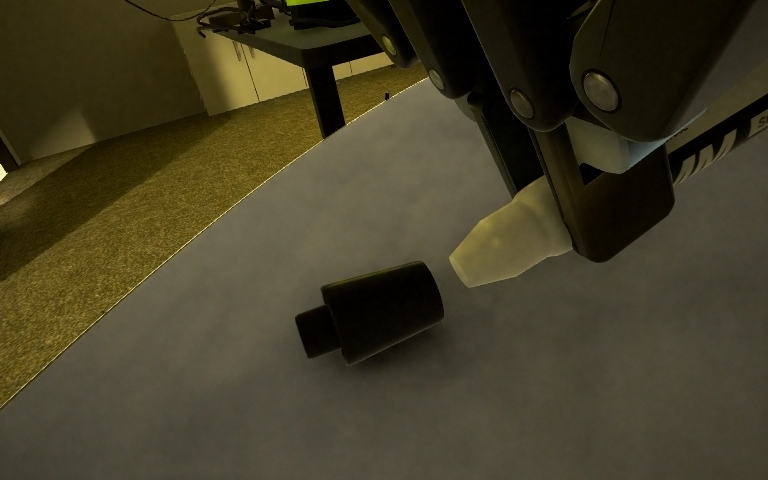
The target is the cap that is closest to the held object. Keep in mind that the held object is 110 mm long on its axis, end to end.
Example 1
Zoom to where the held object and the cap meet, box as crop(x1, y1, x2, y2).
crop(370, 170, 600, 400)
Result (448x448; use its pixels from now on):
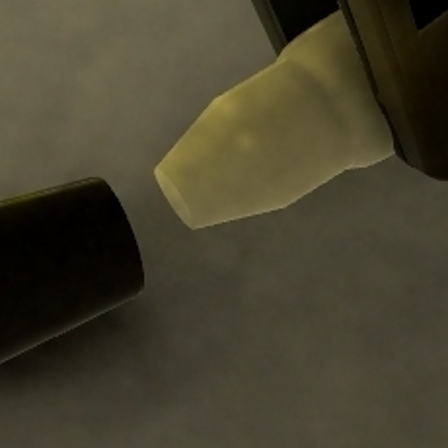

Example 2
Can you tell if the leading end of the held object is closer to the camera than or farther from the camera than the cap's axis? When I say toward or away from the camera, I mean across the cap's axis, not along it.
Closer

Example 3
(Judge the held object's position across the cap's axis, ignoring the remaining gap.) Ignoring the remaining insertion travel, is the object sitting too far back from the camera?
No.

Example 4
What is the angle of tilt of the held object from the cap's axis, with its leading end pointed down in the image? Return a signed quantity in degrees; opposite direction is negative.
11

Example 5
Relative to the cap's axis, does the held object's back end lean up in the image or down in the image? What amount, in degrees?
Up, 11°

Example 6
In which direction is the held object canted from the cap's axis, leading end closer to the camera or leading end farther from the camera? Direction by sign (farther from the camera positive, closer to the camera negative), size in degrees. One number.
8

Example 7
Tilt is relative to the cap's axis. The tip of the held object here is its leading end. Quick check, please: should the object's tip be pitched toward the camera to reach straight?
Yes

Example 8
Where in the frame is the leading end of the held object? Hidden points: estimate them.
[174, 198]

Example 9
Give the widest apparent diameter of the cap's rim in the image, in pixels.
124 px

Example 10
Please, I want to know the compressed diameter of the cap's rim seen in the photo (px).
31 px

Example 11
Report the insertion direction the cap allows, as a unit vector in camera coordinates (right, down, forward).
[-0.93, 0.31, -0.20]

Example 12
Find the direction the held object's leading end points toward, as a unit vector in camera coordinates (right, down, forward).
[-0.86, 0.51, -0.09]

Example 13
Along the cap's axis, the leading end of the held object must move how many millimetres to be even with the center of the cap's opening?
6.4 mm

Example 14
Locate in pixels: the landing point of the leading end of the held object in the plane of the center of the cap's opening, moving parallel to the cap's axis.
[122, 217]

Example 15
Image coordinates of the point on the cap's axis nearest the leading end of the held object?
[162, 217]

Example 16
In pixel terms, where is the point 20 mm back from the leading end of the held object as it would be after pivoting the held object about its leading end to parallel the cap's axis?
[328, 142]
